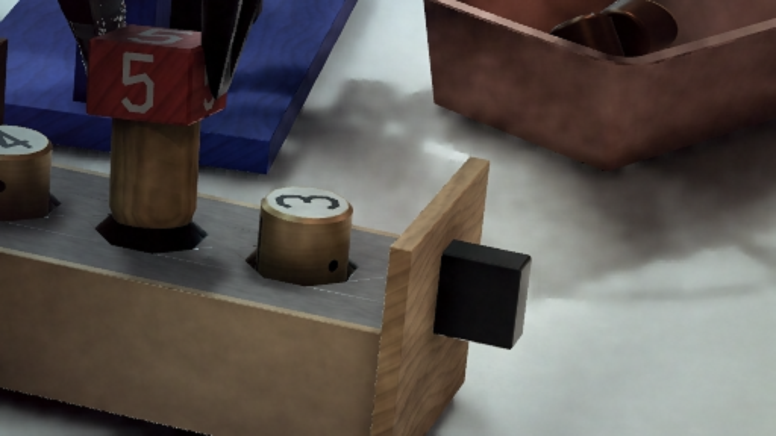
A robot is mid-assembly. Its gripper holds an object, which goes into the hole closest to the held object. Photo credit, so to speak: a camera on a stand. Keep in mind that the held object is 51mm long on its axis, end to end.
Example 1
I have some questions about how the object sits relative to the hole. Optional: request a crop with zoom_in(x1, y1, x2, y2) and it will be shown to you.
zoom_in(40, 0, 350, 310)
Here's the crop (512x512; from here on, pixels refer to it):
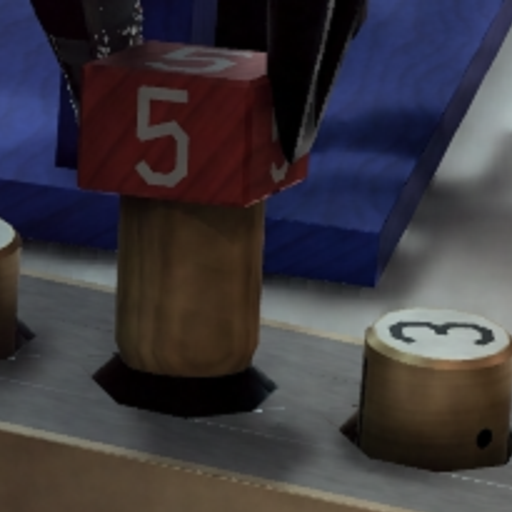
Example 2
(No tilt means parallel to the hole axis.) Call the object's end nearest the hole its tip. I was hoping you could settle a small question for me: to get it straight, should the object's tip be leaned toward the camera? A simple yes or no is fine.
No
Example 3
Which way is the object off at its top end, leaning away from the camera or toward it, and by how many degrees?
Away from the camera, 10°
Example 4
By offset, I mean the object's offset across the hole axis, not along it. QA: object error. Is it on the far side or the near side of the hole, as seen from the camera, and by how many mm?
Near side, 2.6 mm
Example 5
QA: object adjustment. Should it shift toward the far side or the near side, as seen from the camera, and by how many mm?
Far side, 2.6 mm
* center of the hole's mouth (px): x=184, y=382
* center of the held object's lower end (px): x=185, y=363
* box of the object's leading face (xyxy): [118, 348, 252, 378]
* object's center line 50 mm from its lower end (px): x=198, y=66
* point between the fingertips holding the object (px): x=200, y=141
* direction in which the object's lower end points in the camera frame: [-0.06, 0.97, 0.22]
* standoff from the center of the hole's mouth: 4.5 mm
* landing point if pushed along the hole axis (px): x=183, y=388
